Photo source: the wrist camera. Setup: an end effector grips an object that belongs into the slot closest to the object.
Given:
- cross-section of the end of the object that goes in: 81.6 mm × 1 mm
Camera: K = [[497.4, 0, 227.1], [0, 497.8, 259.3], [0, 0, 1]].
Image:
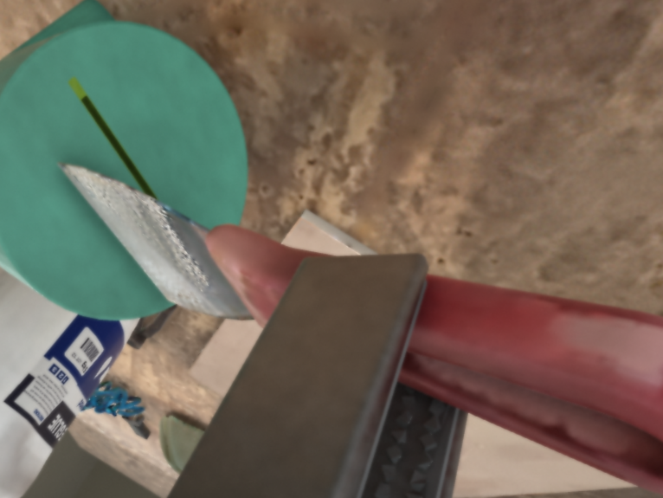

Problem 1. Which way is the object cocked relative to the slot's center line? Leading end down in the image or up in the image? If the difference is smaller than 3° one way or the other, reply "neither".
neither
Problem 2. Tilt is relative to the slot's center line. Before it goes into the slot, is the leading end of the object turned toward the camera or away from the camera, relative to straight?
away
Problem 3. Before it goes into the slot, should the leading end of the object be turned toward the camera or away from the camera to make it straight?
toward
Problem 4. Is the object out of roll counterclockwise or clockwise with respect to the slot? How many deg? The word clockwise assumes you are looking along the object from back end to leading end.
0°
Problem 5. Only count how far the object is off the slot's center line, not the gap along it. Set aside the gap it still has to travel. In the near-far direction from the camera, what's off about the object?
It's too near the camera.
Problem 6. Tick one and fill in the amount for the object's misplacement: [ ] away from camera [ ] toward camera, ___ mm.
Toward camera, 6 mm
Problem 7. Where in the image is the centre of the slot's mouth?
(140, 180)
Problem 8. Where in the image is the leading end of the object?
(118, 238)
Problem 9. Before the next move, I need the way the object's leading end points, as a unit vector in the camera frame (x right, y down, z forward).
[-0.59, -0.17, 0.79]
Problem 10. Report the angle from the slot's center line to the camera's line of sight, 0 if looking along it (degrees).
30°
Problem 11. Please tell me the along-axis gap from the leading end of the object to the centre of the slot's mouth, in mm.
4 mm
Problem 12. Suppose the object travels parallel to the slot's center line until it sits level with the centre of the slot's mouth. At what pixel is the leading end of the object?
(114, 236)
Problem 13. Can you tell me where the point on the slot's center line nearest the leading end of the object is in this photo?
(144, 180)
